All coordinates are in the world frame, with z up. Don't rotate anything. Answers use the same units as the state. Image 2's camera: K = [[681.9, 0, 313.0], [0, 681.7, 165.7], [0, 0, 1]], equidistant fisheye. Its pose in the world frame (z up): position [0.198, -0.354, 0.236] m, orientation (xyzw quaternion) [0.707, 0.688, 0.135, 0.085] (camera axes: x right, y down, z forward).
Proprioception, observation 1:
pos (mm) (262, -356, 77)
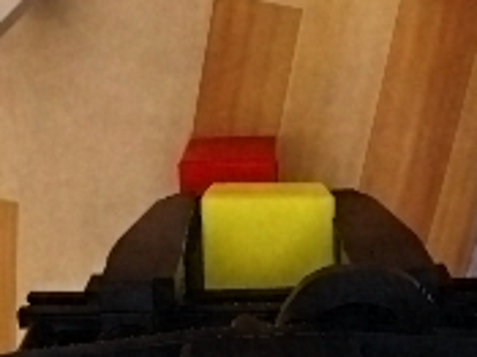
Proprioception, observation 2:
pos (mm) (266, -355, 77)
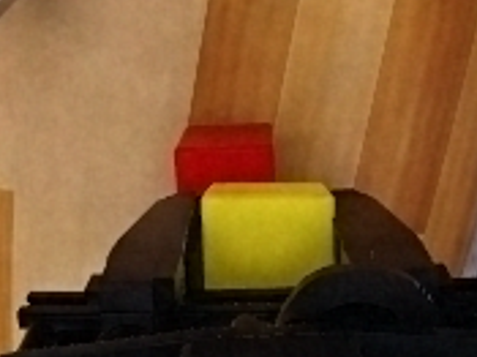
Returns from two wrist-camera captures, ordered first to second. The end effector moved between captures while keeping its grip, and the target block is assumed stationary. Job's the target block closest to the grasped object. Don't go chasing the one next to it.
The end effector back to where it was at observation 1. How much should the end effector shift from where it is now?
(-4, -1, 0)
